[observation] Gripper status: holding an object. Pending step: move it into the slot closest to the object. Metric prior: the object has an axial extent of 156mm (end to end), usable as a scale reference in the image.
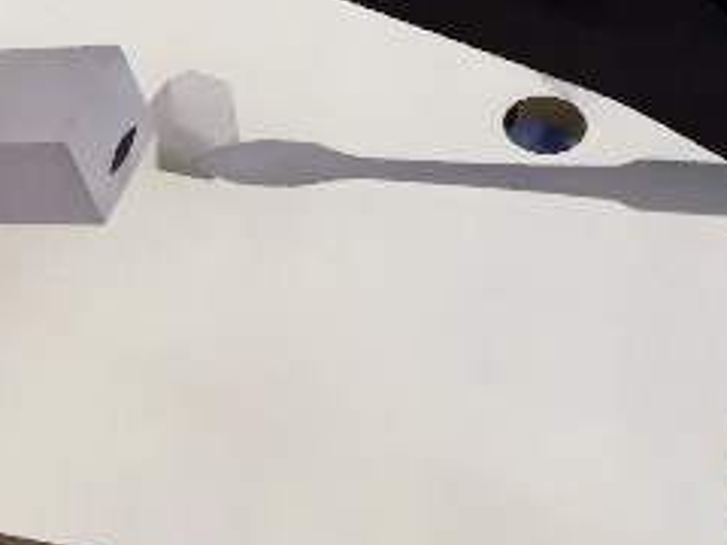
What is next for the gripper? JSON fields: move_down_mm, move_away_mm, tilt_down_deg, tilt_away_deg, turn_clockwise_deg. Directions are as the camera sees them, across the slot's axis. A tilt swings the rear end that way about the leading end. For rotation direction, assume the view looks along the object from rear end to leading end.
{"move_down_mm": -0.9, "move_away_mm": 1.9, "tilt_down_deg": -4, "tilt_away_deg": -2, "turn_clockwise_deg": 0}
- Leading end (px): x=187, y=157
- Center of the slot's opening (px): x=122, y=150
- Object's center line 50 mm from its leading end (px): x=634, y=187
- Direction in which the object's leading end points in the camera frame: [-0.82, -0.12, 0.57]
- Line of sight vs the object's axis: 64°
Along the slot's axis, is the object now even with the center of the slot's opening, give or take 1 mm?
No
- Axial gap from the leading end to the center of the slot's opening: 10 mm
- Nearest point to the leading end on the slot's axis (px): x=195, y=149
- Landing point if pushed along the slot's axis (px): x=114, y=158
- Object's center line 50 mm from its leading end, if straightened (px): x=630, y=154
